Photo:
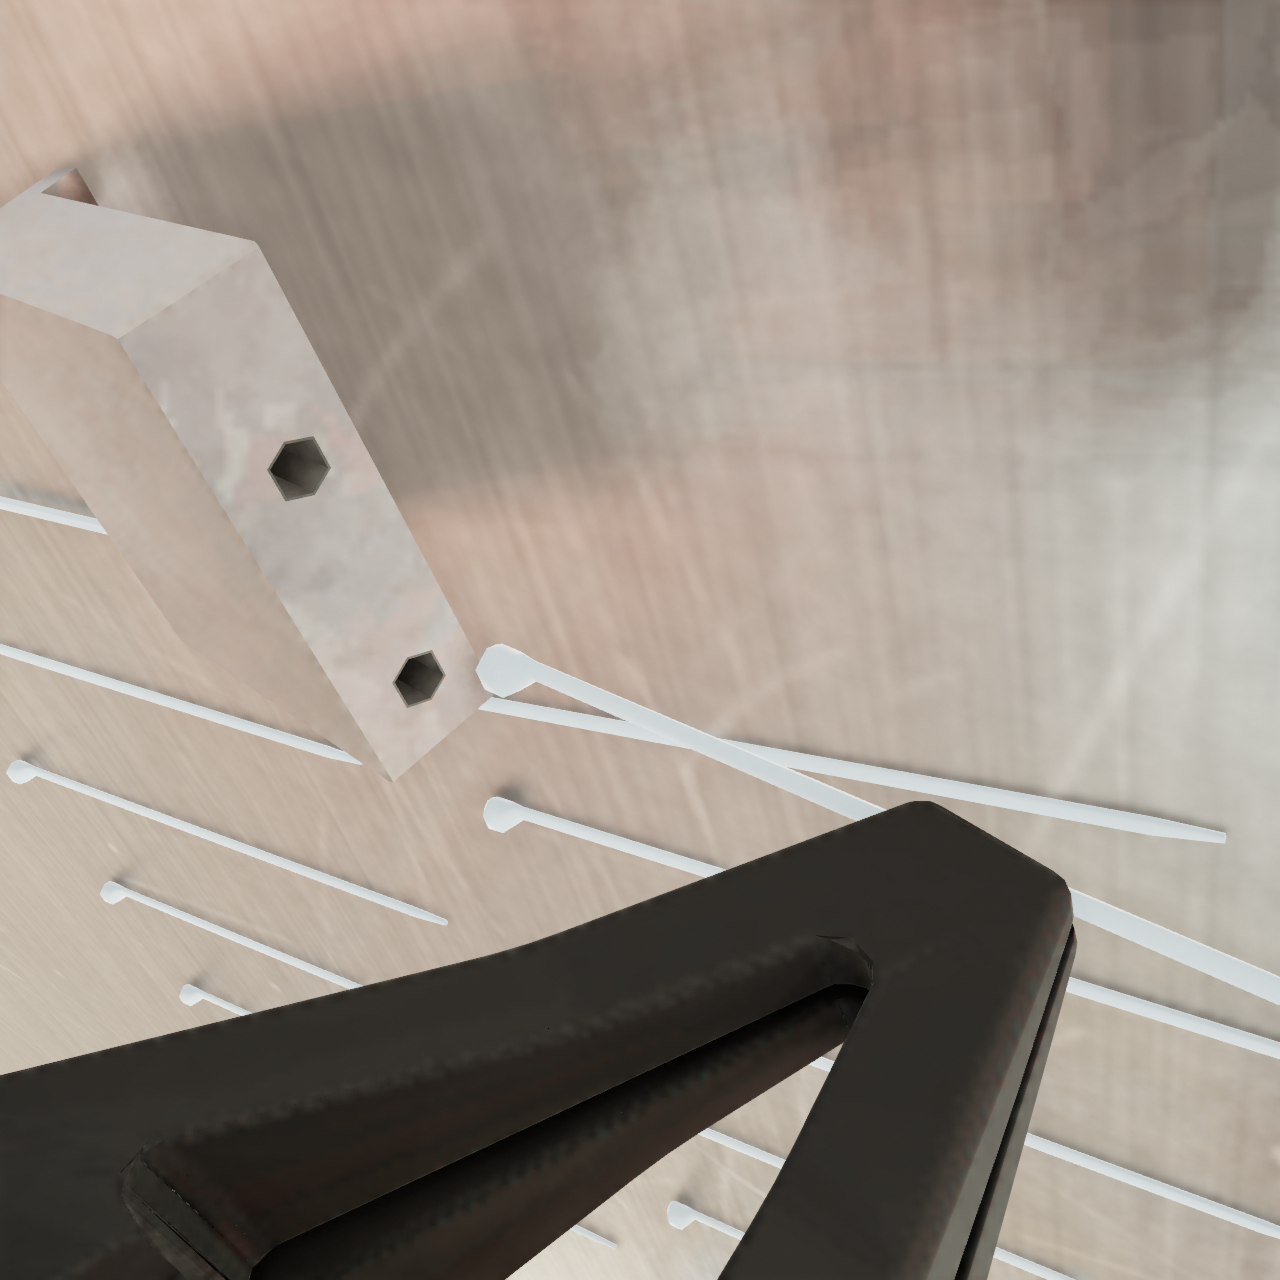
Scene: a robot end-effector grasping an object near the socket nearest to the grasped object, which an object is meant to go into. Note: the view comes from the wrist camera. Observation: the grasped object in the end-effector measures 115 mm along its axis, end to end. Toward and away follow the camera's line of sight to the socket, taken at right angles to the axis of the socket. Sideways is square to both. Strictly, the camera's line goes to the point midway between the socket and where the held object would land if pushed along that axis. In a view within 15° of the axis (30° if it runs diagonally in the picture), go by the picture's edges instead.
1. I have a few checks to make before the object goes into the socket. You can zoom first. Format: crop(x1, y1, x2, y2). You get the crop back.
crop(270, 470, 640, 840)
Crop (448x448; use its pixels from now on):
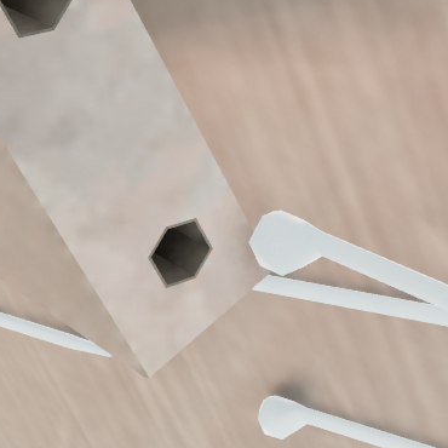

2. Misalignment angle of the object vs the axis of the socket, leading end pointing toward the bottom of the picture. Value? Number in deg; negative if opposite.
3

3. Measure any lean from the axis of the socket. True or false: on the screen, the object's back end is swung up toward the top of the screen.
True

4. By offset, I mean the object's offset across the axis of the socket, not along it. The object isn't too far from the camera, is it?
Yes, it is.

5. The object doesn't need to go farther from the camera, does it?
No, it doesn't.

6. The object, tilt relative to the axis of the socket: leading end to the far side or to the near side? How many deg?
Near side, 7°

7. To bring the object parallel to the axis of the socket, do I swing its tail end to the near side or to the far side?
Near side
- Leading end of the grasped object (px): [260, 233]
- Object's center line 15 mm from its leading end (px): [396, 292]
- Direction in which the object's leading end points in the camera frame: [-0.74, -0.29, 0.60]
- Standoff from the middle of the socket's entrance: 7 mm
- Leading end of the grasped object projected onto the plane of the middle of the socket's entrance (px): [214, 209]
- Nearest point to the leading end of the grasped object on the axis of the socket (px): [226, 278]
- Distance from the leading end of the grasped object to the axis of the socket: 5 mm
